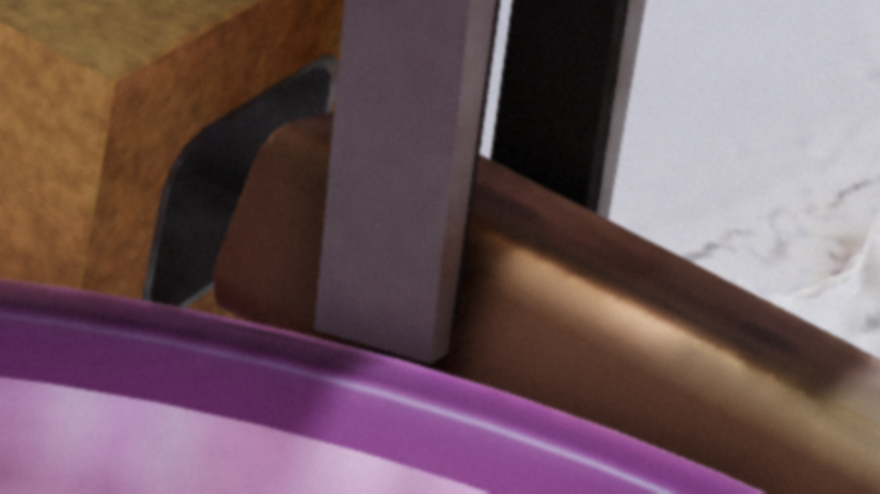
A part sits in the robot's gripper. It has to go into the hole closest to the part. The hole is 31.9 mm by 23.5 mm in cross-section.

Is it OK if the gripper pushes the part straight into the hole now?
Not yet. Turn the part 17 deg counterclockwise, as seen from its tail end. Shift the part 2 mm down in the image and 2 mm closer to the camera. Then push it straight in.
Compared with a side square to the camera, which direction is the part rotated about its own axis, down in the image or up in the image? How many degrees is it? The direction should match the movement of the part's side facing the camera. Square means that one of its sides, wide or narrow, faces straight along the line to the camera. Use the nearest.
18 deg down
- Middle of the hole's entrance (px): (243, 188)
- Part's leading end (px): (293, 196)
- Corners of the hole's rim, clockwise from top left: (176, 152), (338, 52), (301, 219), (143, 330)
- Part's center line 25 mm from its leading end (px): (481, 295)
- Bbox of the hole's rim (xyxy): [143, 52, 338, 330]
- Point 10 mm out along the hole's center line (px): (316, 226)
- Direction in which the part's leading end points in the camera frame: [-0.84, -0.42, 0.34]
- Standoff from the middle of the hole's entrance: 5 mm
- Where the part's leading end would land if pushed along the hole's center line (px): (256, 177)
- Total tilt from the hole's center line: 1 deg
